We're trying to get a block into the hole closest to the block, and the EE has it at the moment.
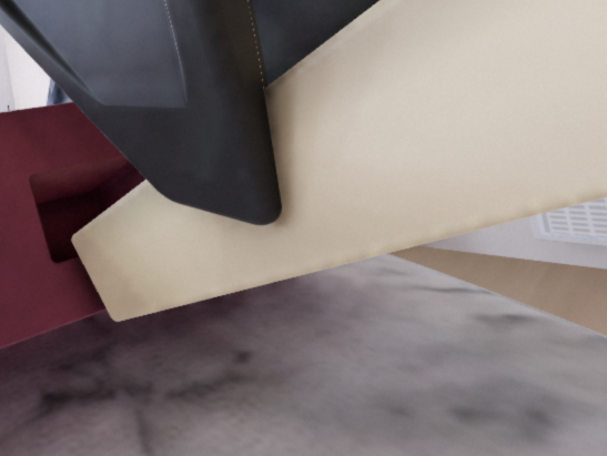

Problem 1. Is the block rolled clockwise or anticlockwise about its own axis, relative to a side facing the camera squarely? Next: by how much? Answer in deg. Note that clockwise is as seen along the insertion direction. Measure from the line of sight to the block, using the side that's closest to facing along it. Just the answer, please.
anticlockwise, 3°
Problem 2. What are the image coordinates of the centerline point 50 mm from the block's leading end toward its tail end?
(453, 88)
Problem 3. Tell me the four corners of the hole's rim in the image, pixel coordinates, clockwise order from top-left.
(27, 175), (144, 150), (176, 227), (52, 264)
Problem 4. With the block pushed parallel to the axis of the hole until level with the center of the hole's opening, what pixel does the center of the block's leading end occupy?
(130, 251)
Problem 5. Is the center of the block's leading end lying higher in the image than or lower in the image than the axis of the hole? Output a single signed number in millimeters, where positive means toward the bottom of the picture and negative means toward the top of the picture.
+10.0
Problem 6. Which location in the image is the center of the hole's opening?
(103, 202)
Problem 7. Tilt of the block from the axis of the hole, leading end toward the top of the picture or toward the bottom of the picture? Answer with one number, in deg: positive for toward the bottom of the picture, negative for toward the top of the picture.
+3
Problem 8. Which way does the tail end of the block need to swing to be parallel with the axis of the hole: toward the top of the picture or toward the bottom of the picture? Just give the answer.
down
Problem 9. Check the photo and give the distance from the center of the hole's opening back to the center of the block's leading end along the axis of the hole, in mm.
5.1 mm
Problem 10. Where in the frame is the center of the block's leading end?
(144, 246)
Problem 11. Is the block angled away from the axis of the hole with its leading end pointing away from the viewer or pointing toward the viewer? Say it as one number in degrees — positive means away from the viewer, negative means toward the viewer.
-3
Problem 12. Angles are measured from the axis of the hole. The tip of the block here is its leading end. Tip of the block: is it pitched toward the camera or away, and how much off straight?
Toward, 3°
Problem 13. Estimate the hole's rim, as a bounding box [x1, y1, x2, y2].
[27, 150, 176, 264]
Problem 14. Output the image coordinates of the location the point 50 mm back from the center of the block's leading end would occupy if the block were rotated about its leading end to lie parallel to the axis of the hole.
(467, 125)
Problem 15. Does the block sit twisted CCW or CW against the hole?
It sits twisted 11° CCW.
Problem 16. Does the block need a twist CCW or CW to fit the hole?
It needs an 11° twist CW.
